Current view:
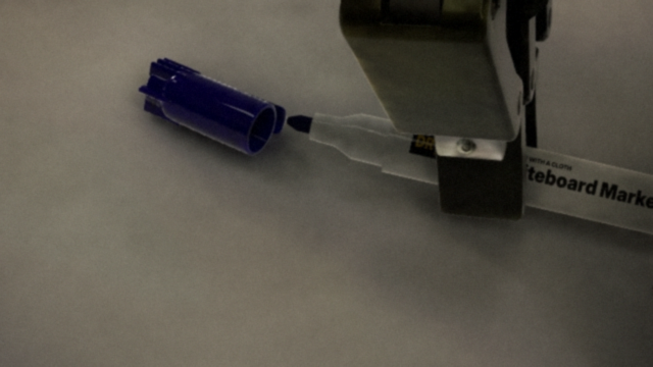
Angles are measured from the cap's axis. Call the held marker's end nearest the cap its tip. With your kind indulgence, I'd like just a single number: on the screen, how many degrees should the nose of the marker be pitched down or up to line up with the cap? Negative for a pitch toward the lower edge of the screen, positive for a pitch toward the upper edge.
+10°
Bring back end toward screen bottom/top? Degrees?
Toward screen bottom, 10°
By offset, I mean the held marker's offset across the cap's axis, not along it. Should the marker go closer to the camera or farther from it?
Farther
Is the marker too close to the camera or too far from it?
Too close
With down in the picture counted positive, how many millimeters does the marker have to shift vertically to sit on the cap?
5.1 mm
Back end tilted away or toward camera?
away
